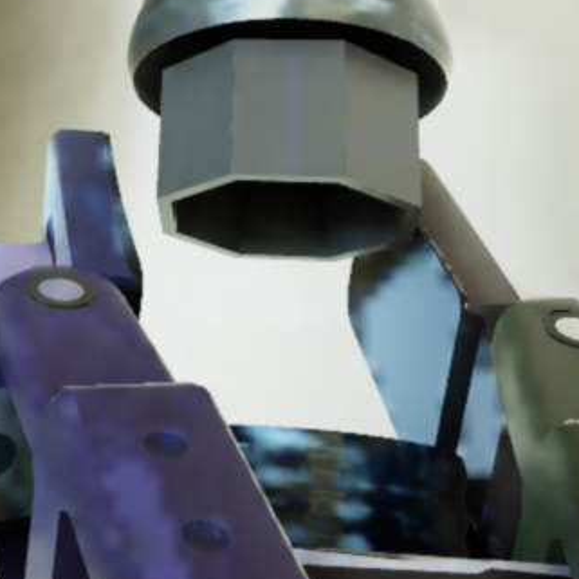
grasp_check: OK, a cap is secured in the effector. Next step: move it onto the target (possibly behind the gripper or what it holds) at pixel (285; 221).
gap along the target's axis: 22.3 mm
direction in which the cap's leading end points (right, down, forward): [0.09, -0.93, 0.36]
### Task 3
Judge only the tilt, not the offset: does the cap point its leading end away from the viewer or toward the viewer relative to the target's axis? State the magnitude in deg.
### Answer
4° toward
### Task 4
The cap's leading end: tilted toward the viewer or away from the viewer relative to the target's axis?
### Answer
toward
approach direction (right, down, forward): [0.10, -0.90, 0.42]
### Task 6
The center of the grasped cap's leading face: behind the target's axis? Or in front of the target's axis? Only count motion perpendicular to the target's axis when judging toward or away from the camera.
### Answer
behind
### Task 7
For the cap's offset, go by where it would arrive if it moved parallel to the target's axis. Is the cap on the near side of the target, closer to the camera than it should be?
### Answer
No
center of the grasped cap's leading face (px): x=284, y=450
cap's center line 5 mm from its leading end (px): x=284, y=506
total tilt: 4°
